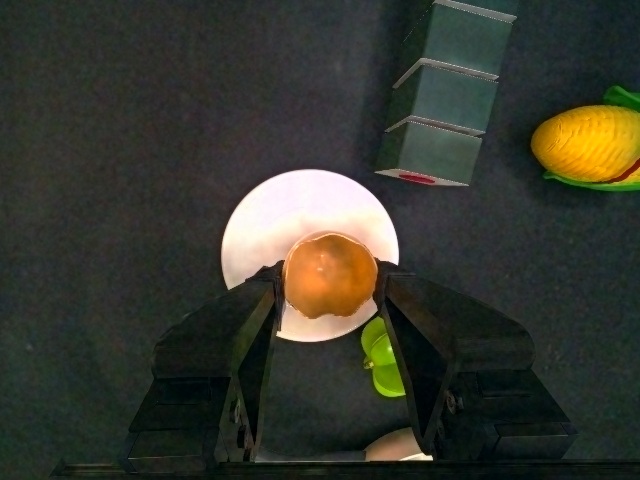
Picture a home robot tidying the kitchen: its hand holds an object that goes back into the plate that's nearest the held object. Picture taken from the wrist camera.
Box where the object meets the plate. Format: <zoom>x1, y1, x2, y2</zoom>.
<zoom>150, 40, 470, 360</zoom>
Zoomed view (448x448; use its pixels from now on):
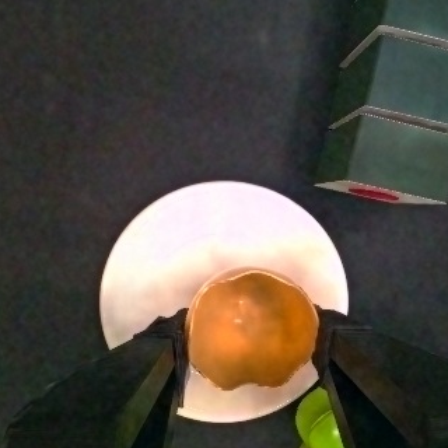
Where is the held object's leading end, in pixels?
(238, 299)
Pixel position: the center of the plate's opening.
(225, 308)
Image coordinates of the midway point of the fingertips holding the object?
(248, 313)
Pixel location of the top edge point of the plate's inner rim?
(224, 194)
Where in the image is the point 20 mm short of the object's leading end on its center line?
(248, 323)
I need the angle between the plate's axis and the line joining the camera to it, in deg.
15
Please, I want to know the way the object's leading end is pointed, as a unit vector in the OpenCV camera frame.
[-0.16, -0.37, 0.92]
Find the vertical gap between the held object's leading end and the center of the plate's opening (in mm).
5.8
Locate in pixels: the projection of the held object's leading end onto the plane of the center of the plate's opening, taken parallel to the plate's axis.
(237, 295)
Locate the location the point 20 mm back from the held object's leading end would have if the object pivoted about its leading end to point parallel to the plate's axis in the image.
(243, 313)
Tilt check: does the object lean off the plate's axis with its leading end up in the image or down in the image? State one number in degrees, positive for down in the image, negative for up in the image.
-11
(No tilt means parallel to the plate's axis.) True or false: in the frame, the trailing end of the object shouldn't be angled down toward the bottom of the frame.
True
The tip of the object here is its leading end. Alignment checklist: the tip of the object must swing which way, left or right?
right
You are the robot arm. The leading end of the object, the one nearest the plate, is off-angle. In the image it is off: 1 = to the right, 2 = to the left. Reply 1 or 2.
2
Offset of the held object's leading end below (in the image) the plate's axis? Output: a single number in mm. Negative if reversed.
-5.4
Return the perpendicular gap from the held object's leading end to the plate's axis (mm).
7.3
